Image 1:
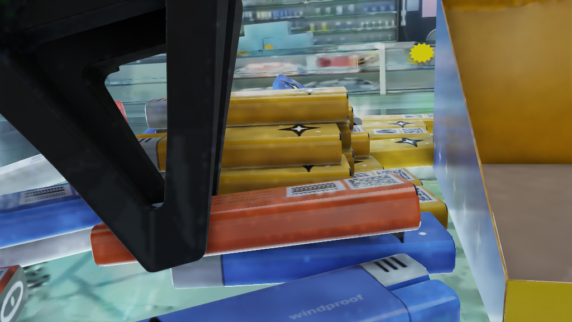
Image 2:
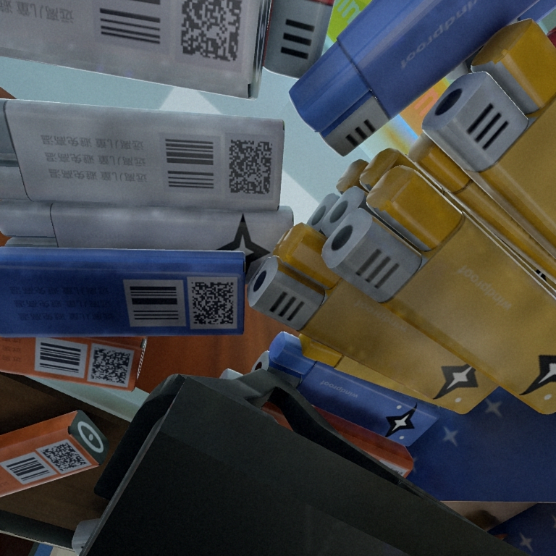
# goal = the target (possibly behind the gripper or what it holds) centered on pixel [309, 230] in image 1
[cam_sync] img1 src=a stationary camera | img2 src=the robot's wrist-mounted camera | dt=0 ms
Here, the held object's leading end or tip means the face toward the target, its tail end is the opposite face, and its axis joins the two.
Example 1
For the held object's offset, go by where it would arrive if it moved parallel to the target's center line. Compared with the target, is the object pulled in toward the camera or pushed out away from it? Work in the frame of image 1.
Pulled in

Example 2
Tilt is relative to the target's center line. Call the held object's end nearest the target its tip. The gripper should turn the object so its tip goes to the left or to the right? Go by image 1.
So the tip goes to the left.

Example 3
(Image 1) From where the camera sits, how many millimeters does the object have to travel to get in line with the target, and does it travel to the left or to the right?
14.7 mm, to the right

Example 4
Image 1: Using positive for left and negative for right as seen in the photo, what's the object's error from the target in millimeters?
+14.7 mm

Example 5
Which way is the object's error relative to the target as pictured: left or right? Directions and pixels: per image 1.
Left

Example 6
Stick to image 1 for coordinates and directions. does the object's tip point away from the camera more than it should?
no
